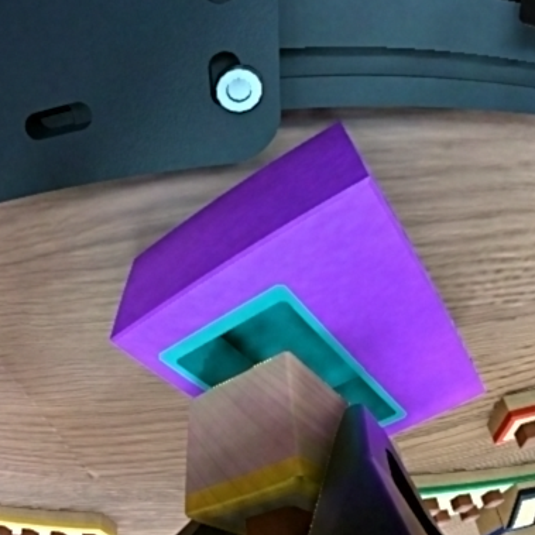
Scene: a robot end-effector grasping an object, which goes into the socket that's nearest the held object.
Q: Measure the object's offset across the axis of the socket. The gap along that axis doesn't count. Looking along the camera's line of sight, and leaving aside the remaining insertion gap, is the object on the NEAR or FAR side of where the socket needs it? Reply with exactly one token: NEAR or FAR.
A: FAR
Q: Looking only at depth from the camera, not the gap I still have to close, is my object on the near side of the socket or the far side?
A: It's on the far side.
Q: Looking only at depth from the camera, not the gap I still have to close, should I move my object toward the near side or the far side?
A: Toward the near side.
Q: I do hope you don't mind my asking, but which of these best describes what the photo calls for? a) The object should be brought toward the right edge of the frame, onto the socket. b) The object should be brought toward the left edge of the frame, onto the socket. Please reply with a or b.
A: b
